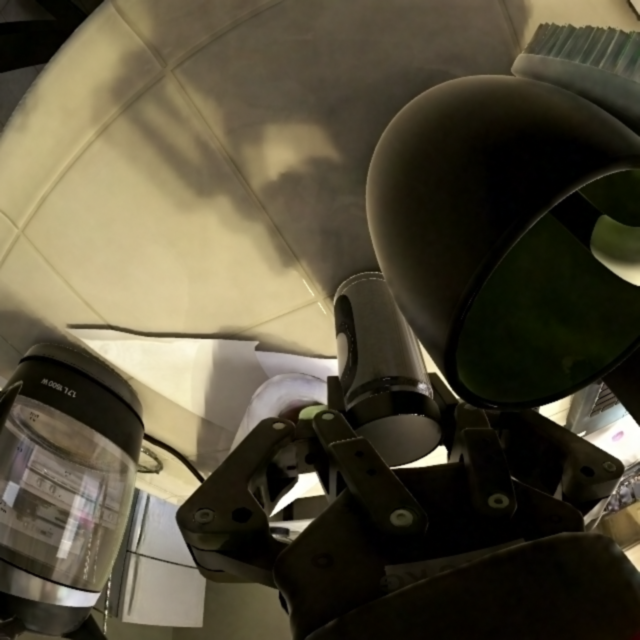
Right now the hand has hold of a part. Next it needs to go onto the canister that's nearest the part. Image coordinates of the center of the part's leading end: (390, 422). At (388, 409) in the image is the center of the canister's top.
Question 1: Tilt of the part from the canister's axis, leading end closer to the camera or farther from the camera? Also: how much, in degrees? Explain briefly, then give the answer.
Leading end at (390, 422)
10 mm back along its center line: (393, 441)
If it were straight, that would be at (393, 442)
The difference has a component of 1.1 px closer to the camera
At about 0.93 px/mm, that's 1.1 / 0.93 = 1.2 mm
Its rear end leans asin(1.2 / 10) = 7° that way, so its leading end points farther from the camera
=> Farther, 7°
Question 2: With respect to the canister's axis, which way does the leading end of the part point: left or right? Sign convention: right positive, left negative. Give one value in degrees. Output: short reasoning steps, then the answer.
Leading end at (390, 422)
10 mm back along its center line: (393, 441)
If it were straight, that would be at (393, 442)
The difference has a component of 0.3 px right
At about 2.33 px/mm, that's 0.3 / 2.33 = 0.1 mm
Its rear end leans asin(0.1 / 10) = 1° that way, so its leading end points left
=> -1
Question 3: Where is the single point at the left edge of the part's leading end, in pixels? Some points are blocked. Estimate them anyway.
(341, 430)
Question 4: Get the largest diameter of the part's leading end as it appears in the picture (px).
100 px
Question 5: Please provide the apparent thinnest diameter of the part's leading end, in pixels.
56 px
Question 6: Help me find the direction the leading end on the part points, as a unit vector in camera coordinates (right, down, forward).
[0.00, -0.60, 0.80]
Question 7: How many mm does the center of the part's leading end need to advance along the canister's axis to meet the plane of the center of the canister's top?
6.9 mm
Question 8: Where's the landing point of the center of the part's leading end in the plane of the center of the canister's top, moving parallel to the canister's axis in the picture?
(388, 409)
